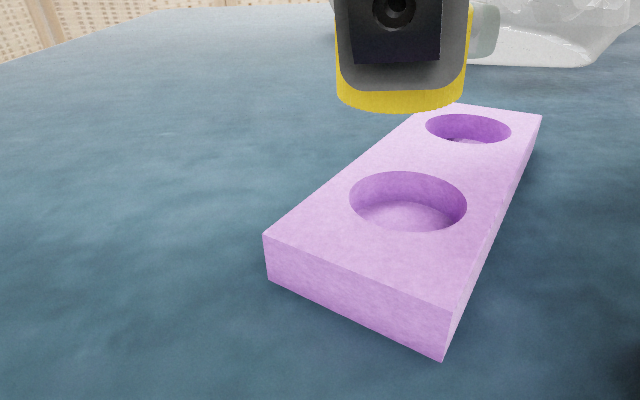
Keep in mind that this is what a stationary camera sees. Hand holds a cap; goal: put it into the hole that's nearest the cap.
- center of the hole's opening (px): (406, 197)
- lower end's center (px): (397, 90)
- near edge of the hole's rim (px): (404, 231)
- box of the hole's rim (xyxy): [348, 170, 467, 232]
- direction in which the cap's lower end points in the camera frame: [0.07, 0.81, 0.58]
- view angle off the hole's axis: 58.9°
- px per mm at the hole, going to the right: 3.7
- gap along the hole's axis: 29.7 mm
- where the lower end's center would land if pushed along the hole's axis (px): (389, 195)
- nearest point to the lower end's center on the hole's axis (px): (417, 91)

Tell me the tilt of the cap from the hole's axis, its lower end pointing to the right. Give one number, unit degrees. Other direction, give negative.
1.5

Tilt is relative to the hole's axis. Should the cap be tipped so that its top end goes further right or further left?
right

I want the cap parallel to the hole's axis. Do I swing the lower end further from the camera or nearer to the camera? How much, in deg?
nearer, 3.8°

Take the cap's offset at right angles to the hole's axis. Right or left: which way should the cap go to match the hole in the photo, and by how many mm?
Right, 4.7 mm

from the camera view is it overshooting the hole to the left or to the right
to the left
